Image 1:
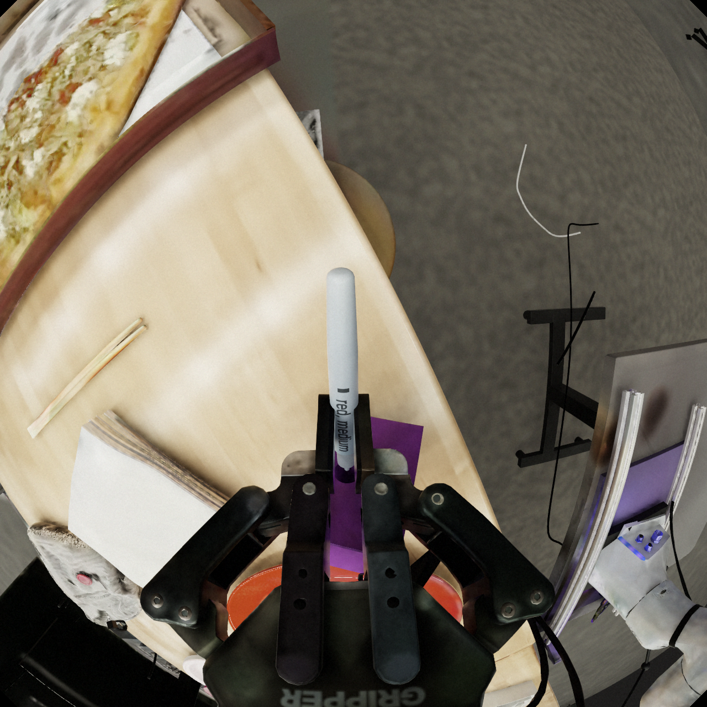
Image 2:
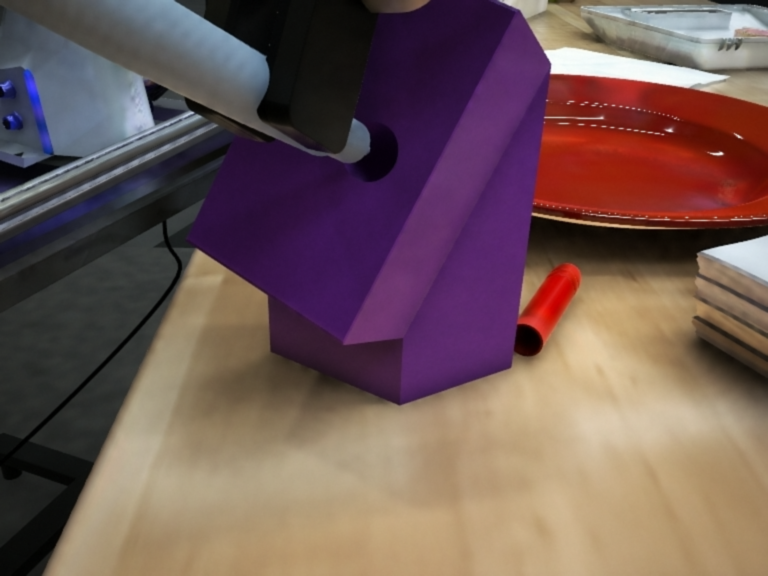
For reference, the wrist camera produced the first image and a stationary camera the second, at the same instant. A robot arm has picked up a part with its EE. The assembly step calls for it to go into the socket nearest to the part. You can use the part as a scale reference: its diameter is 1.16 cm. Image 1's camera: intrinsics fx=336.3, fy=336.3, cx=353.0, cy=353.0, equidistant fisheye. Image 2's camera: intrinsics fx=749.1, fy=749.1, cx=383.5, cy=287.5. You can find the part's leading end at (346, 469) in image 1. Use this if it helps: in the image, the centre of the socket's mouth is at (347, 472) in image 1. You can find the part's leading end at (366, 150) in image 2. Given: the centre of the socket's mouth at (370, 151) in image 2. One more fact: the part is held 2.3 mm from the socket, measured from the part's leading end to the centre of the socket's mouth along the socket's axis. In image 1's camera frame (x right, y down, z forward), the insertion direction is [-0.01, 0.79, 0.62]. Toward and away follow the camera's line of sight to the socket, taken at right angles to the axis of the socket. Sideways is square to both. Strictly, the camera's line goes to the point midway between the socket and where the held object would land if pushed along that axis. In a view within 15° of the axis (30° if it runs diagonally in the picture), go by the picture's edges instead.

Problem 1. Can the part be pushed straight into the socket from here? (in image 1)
Yes. It's lined up and straight, so guide it straight in.
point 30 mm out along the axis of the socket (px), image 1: (346, 437)
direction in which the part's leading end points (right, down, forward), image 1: [0.00, 0.77, 0.63]
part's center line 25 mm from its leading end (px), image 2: (317, 124)
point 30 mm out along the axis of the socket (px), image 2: (308, 122)
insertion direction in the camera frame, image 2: [0.38, 0.02, 0.92]
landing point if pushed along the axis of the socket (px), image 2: (370, 152)
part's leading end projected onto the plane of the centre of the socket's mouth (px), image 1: (347, 471)
